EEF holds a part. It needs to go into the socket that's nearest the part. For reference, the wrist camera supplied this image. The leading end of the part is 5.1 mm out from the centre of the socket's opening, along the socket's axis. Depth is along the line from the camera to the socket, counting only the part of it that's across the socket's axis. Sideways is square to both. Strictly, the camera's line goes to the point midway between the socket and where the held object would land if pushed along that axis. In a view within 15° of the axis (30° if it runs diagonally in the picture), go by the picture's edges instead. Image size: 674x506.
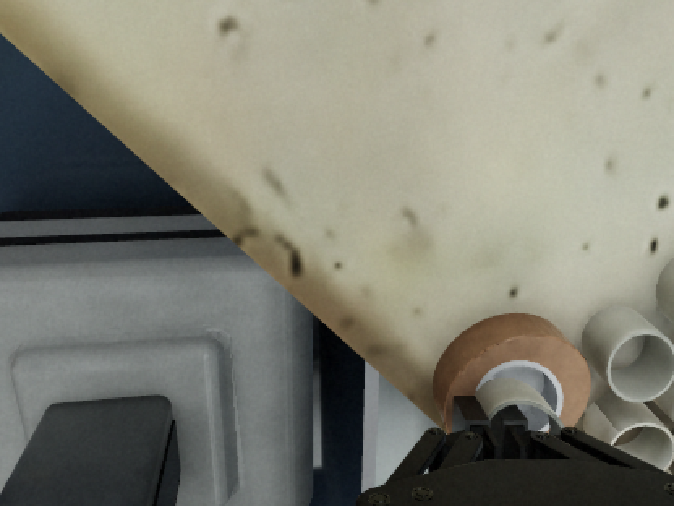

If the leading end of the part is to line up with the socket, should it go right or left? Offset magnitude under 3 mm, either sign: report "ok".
right

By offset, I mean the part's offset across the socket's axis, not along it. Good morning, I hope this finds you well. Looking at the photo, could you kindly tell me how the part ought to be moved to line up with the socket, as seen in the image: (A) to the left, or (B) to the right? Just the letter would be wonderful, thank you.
B

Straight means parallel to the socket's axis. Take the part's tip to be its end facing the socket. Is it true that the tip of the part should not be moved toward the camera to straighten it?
No

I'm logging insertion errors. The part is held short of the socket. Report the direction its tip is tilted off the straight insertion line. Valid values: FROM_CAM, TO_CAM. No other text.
FROM_CAM
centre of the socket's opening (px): (519, 402)
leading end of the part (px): (511, 419)
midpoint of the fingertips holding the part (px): (477, 416)
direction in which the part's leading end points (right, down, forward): [-0.02, -0.09, 1.00]
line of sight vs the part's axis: 31°
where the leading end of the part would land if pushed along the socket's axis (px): (505, 409)
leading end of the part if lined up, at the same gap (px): (525, 411)
